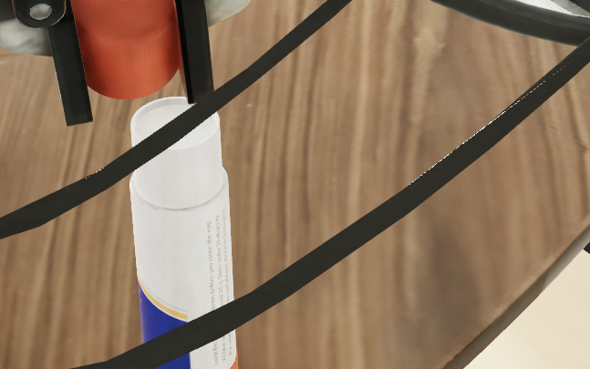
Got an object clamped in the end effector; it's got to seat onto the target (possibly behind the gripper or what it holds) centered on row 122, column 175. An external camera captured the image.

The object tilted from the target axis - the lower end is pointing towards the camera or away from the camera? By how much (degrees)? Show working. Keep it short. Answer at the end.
If it were straight, the object would be seen about 56° from end-on
It's seen about 32° from end-on
Its top leans 56 - 32 = 24° towards the camera, so its lower end points away from the camera
Answer: 24° away

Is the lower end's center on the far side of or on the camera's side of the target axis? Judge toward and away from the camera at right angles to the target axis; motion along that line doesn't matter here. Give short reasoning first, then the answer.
Lower end at [127, 53], target at [175, 122]
Gap along the axis ≈ 27.8 mm
Pushed straight on, it lands at [135, 143]
Its miss has a component of 17.7 px towards the camera
Scale that way ≈ 2.32 px/mm
Offset = 17.7 / 2.32 = 7.6 mm
Answer: camera's side
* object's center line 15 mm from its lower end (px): [124, 21]
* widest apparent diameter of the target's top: 89 px
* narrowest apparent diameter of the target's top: 52 px
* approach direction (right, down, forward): [0.03, 0.78, 0.63]
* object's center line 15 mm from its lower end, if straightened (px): [123, 2]
